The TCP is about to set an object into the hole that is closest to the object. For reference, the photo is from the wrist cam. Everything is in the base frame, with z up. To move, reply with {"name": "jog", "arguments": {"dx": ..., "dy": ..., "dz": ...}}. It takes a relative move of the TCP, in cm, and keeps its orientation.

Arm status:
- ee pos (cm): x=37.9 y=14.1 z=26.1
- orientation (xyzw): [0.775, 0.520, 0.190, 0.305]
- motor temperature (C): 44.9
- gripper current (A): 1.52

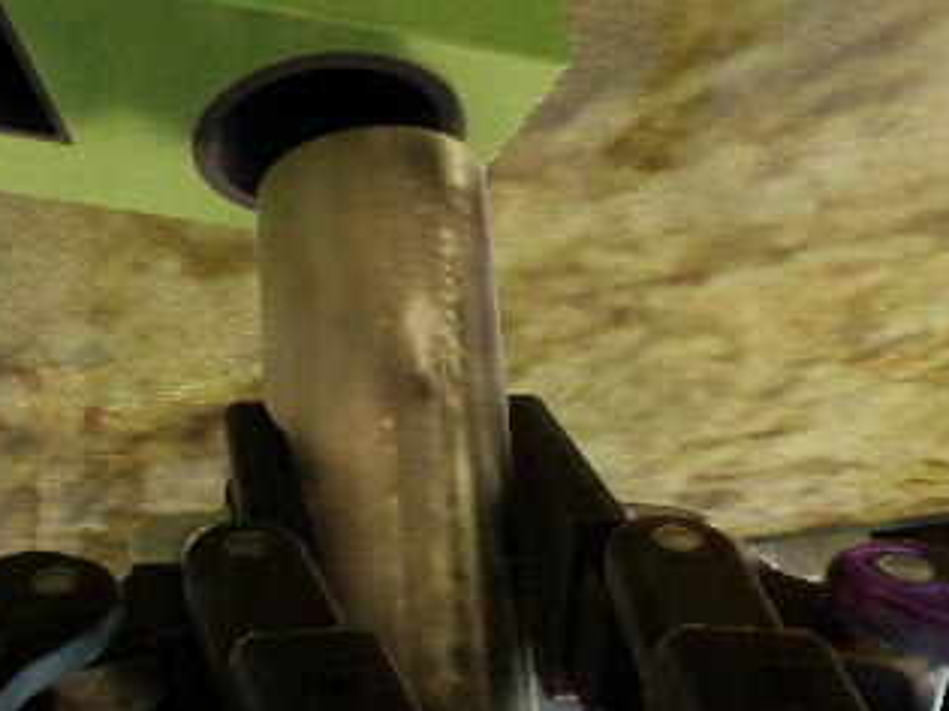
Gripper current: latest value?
1.52 A

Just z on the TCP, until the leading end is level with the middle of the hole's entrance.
{"name": "jog", "arguments": {"dx": 0.0, "dy": 0.0, "dz": -0.8}}
